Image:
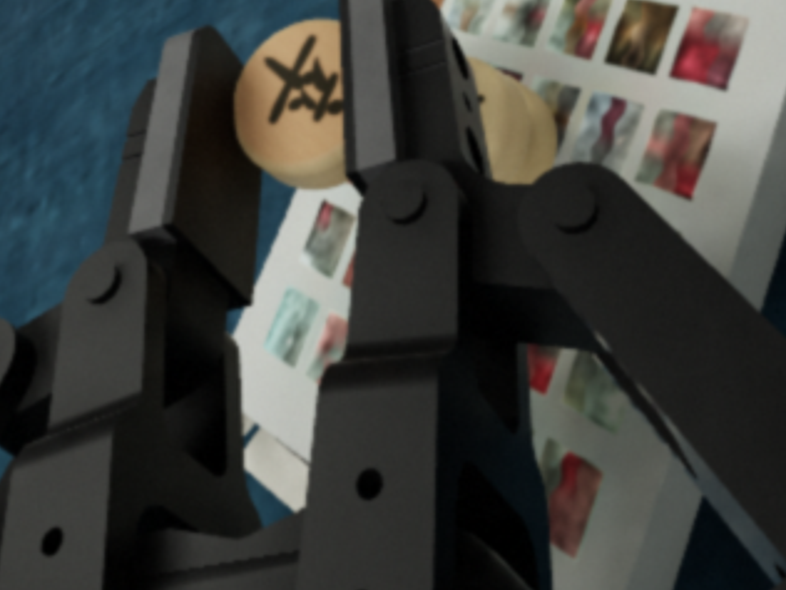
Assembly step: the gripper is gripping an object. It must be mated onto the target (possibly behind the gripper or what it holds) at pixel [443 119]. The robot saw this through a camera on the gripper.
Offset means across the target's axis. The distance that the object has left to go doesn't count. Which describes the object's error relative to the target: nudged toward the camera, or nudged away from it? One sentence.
It's nudged toward the camera.

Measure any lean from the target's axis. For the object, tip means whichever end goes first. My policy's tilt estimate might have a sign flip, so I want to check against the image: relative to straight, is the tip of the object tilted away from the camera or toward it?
The tip is tilted away from the camera.

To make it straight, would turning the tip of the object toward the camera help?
Yes

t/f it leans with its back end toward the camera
true

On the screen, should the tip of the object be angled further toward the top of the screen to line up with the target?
Yes

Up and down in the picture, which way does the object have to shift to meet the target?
Up

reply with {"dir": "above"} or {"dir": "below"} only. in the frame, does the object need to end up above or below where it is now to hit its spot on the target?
{"dir": "above"}

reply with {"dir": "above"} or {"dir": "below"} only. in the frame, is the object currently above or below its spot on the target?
{"dir": "below"}
